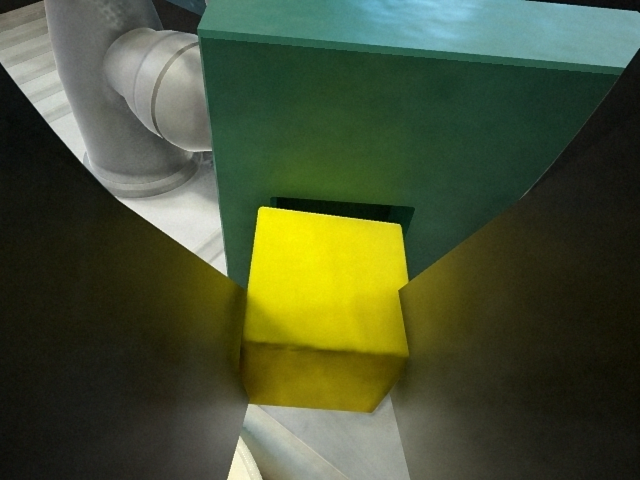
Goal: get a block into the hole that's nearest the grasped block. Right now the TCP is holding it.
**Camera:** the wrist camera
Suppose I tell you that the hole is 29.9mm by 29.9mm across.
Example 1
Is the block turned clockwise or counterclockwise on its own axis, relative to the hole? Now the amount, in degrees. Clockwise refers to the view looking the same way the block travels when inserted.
5° clockwise
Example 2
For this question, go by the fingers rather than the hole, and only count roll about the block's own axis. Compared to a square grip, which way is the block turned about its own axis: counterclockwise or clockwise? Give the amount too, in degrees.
10° clockwise
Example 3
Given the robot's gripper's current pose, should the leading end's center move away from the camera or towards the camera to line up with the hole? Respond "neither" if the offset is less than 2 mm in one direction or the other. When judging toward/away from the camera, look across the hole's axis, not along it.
neither
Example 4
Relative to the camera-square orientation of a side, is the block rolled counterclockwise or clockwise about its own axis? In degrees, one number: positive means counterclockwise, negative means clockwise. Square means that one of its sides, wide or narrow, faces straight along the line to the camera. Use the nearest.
-9
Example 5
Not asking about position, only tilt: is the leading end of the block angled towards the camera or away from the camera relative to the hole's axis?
Towards
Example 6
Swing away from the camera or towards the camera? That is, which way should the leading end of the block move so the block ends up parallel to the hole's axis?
Away
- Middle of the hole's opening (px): (335, 248)
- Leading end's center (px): (319, 256)
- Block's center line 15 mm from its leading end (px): (318, 315)
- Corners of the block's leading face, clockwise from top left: (259, 204), (402, 222), (366, 297), (251, 285)
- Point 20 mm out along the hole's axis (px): (335, 325)
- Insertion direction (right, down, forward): [0.02, -0.76, 0.65]
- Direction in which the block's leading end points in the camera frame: [0.01, -0.78, 0.63]
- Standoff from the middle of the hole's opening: 3 mm
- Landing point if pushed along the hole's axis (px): (319, 247)
